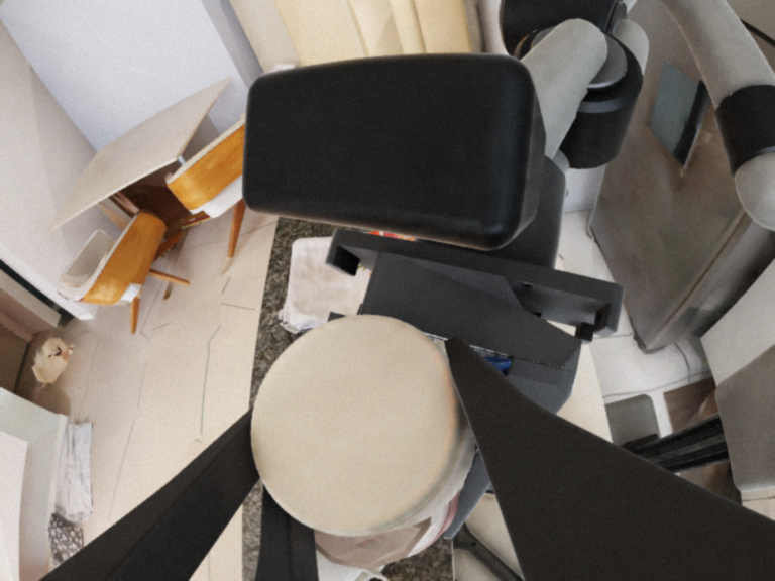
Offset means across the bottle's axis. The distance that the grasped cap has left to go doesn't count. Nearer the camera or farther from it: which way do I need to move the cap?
Farther from it.
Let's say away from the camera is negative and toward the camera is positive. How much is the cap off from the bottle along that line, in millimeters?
+3.9 mm
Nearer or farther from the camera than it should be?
nearer
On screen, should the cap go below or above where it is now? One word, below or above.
below
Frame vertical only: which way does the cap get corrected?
Toward the bottom
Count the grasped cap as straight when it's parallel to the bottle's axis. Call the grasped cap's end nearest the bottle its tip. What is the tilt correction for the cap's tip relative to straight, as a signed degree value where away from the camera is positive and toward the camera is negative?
+4.1°
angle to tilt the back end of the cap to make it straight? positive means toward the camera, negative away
+4.1°
